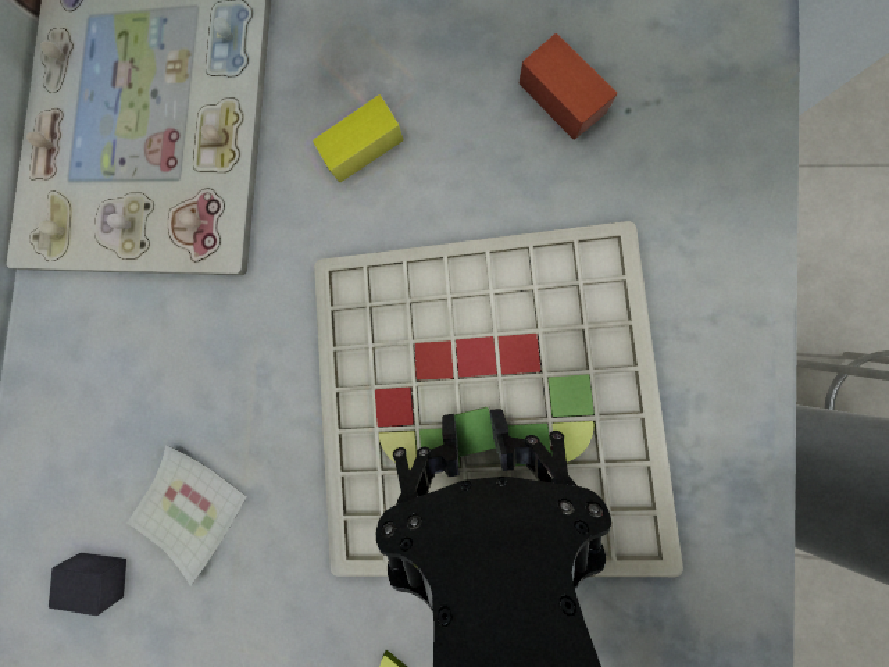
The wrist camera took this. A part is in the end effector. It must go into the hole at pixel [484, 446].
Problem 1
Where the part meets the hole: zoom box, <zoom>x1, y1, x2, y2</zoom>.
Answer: <zoom>390, 340, 540, 490</zoom>
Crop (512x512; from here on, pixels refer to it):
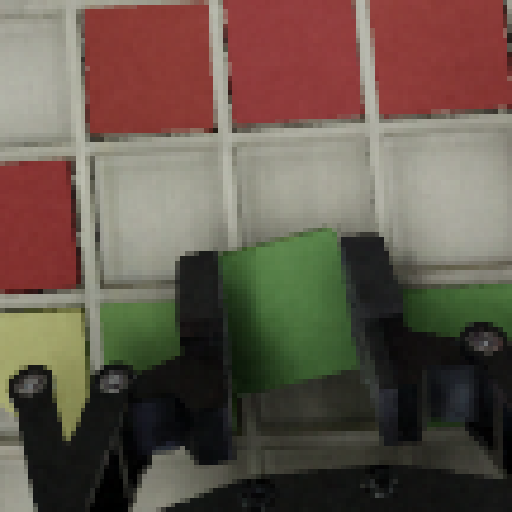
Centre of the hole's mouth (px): (320, 362)
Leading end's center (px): (284, 307)
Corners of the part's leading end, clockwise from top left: (203, 257), (331, 224), (368, 358), (237, 391)
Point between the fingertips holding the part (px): (284, 289)
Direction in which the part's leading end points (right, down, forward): [0.05, 0.10, 0.99]
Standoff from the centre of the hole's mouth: 3.2 mm
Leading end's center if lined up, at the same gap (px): (321, 369)
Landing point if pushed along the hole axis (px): (284, 302)

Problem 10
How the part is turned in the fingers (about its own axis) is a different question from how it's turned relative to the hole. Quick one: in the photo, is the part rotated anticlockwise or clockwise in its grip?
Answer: It's rotated anticlockwise in its grip.

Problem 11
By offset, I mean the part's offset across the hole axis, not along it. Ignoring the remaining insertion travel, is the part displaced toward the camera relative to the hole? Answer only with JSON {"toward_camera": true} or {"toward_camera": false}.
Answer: {"toward_camera": true}

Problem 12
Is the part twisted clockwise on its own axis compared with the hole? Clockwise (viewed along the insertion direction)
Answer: No

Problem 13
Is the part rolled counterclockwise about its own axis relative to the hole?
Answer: Yes
